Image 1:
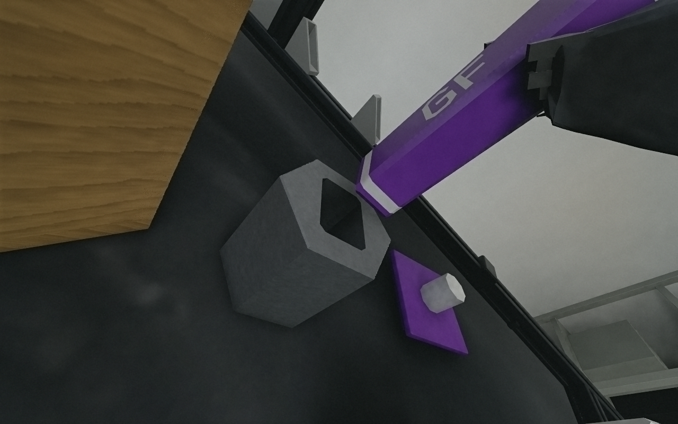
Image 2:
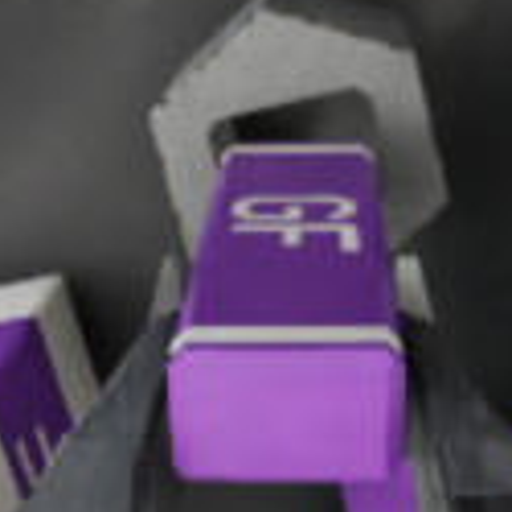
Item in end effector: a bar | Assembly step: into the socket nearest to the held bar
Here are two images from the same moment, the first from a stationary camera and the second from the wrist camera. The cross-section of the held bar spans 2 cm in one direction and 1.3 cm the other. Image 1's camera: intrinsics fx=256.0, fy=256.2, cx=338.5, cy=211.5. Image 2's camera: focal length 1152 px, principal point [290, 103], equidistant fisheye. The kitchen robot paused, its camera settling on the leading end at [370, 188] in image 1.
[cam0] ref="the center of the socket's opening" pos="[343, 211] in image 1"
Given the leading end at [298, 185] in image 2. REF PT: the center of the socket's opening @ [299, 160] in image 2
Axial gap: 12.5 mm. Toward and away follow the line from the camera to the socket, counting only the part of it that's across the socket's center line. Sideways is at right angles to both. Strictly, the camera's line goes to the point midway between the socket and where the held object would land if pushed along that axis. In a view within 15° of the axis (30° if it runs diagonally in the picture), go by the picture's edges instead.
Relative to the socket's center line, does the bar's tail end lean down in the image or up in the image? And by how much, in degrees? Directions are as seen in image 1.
Down, 2°
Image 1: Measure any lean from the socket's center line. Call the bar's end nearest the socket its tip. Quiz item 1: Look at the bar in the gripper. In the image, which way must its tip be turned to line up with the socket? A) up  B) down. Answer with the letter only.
B
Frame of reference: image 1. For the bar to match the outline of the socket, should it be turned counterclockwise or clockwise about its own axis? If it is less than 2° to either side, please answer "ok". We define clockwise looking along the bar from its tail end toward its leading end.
Counterclockwise
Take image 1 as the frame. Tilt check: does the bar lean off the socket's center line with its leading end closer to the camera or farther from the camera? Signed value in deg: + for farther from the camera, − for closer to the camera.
-1
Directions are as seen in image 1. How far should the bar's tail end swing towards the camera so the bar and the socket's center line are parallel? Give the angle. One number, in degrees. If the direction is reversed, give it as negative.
+1
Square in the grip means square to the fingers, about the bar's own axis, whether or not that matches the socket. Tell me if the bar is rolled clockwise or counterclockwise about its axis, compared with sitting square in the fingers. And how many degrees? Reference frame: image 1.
Clockwise, 1°
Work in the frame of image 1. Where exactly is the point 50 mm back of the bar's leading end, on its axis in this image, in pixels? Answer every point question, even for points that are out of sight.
[557, 40]
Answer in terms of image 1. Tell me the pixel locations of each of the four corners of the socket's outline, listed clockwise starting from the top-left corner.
[322, 175], [360, 199], [366, 253], [319, 228]
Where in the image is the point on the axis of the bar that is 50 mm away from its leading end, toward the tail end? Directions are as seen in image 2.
[289, 352]
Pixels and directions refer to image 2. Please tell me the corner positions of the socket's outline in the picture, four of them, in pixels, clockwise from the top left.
[203, 123], [367, 83], [394, 197], [234, 235]
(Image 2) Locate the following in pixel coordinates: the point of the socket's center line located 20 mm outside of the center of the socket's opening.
[296, 199]
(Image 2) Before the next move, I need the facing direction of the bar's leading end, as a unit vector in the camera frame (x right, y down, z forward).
[0.02, -0.25, 0.97]
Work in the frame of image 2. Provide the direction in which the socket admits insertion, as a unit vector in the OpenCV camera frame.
[0.03, -0.20, 0.98]
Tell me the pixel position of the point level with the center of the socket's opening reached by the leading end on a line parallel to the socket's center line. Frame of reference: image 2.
[300, 162]
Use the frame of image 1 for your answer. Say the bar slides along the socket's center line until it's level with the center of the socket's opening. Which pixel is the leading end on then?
[343, 212]
